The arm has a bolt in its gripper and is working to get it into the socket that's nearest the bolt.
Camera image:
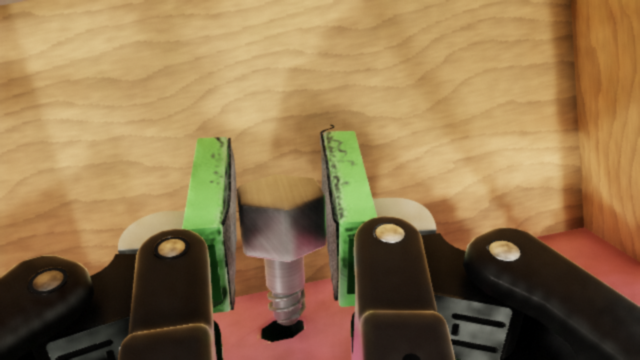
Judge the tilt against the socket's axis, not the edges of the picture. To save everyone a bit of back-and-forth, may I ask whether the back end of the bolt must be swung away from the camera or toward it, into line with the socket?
Away
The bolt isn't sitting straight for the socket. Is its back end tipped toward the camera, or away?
Toward
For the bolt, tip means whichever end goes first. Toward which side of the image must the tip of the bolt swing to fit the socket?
Right
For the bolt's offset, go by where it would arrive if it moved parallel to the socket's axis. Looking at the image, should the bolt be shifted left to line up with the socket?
Yes
